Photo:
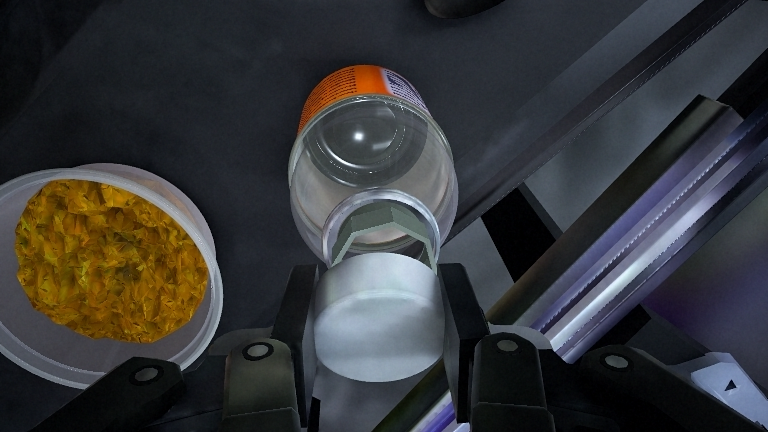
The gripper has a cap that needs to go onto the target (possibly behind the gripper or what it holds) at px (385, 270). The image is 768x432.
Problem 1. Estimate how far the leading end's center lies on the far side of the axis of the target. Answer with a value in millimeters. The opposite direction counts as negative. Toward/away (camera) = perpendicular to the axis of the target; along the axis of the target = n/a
4.3

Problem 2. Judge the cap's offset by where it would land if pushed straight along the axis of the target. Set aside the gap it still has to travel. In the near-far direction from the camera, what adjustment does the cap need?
Move it nearer the camera.

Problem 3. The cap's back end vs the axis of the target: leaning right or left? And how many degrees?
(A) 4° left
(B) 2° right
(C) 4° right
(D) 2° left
D

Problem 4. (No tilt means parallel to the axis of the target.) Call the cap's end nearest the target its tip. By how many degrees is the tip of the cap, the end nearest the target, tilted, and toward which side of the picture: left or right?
2° to the right

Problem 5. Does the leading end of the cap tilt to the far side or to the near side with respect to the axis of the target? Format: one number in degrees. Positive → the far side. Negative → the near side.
-15

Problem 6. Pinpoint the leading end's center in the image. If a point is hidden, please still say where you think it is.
(378, 300)

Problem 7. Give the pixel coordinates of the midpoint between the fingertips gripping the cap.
(379, 297)

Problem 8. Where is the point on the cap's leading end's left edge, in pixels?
(312, 306)

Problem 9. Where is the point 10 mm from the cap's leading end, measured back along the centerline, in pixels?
(380, 330)

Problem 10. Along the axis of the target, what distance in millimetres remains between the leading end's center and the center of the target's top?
7.6 mm

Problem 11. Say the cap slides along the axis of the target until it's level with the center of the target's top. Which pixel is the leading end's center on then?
(376, 285)
